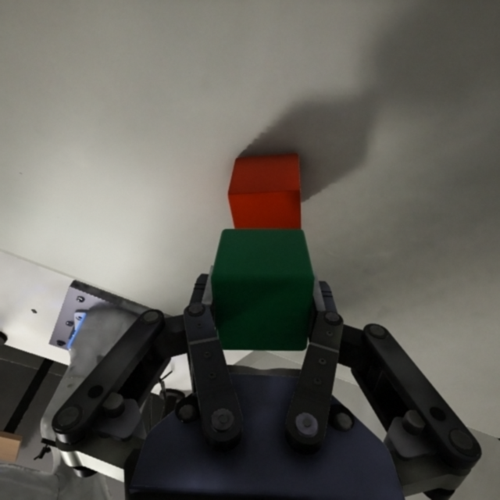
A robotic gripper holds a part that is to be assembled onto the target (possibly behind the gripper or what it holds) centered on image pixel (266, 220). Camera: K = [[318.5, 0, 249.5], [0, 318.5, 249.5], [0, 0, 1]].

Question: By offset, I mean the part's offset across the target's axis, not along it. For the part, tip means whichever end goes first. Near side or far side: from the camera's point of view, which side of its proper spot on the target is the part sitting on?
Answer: Far side

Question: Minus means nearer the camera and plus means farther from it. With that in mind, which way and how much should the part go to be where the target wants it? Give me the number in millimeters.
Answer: -3.6 mm

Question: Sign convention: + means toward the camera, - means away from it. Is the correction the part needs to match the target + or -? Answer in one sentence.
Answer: The correction is +.

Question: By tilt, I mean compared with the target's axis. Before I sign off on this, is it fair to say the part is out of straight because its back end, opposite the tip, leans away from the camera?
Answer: No

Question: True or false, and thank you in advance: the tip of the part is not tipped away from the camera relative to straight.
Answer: False

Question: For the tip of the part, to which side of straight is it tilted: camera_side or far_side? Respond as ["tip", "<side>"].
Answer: ["tip", "far_side"]

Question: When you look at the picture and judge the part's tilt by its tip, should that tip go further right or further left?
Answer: The tip should go further right.

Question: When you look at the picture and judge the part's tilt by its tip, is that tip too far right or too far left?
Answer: The tip is too far left.

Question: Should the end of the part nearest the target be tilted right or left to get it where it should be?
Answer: right

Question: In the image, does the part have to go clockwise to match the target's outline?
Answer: No.
